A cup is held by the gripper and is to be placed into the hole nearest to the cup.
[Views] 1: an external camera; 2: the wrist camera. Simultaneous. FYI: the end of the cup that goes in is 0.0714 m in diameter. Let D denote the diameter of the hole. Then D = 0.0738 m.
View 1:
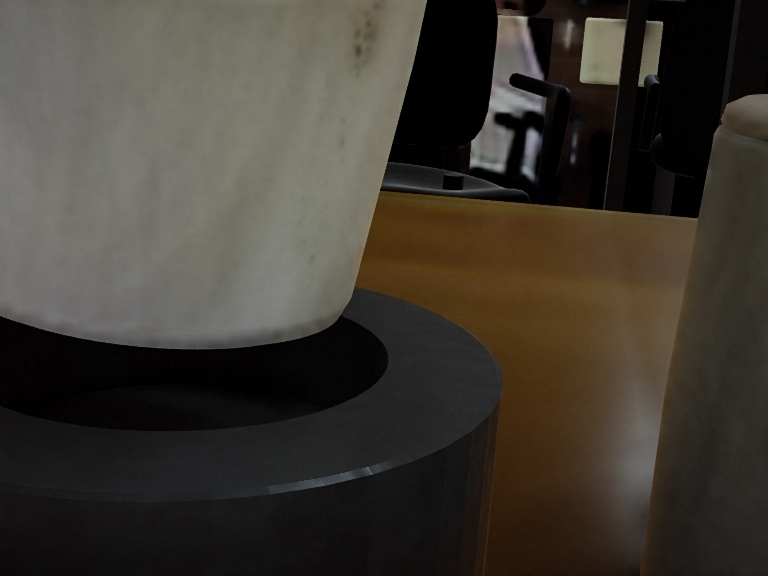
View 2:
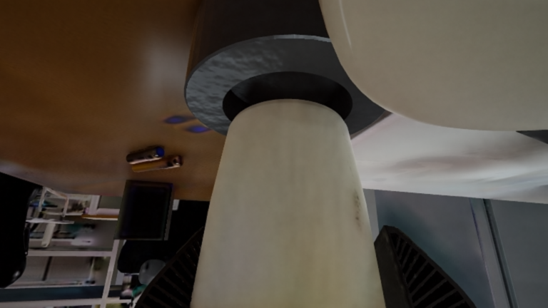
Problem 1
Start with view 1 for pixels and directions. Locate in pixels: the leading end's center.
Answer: (152, 293)
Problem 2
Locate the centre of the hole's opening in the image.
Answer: (179, 346)
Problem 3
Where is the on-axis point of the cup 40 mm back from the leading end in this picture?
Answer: (175, 58)
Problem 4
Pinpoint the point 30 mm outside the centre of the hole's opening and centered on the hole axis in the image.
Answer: (181, 177)
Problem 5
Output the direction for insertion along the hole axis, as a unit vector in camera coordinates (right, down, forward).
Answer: [-0.06, 0.96, 0.26]
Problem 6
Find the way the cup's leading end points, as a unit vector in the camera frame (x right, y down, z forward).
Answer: [-0.15, 0.96, 0.24]
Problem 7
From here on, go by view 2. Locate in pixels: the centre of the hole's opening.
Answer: (286, 112)
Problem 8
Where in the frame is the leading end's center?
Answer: (287, 130)
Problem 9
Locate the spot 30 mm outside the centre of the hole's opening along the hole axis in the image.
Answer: (286, 161)
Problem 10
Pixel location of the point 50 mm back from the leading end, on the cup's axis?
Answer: (286, 217)
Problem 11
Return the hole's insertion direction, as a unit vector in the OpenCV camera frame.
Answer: [0.02, -0.94, 0.33]
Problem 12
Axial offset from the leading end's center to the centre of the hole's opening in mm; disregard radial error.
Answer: 9.8 mm
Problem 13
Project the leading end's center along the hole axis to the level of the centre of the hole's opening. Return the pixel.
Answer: (287, 116)
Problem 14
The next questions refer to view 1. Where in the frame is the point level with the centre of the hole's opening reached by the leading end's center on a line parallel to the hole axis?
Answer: (152, 347)
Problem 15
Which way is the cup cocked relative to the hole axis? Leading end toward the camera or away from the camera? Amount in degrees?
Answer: 0°
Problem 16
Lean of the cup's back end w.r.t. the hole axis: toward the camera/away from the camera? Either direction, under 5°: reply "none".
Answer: none
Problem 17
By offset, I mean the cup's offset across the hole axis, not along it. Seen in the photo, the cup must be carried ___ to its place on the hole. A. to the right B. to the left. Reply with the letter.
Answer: A
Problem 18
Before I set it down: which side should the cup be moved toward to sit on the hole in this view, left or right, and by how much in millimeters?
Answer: Right, 4.6 millimeters
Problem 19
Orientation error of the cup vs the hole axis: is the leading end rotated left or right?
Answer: left
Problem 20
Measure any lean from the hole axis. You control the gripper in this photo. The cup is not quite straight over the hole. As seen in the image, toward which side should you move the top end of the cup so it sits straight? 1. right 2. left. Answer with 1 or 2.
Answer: 2
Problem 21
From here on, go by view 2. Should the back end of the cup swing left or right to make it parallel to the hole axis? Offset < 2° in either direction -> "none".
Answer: none
